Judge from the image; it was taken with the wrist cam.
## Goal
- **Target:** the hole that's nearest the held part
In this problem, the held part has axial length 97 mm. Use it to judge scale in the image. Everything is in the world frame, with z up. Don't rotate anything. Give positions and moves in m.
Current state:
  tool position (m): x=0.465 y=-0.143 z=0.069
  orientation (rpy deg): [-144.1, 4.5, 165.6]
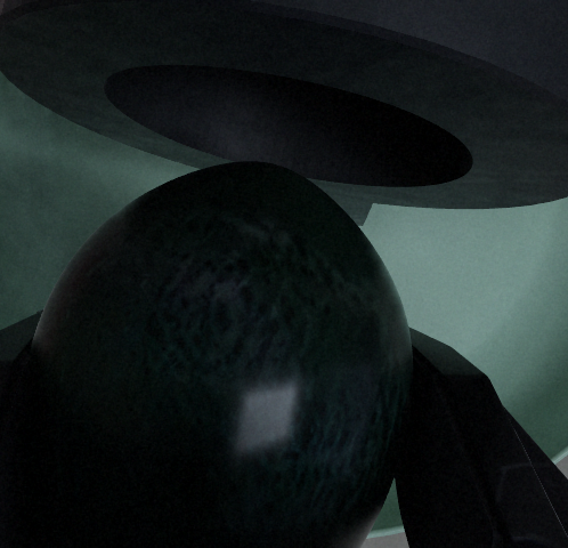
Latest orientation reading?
[-144.1, 4.5, 165.6]
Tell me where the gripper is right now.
x=0.465 y=-0.143 z=0.069
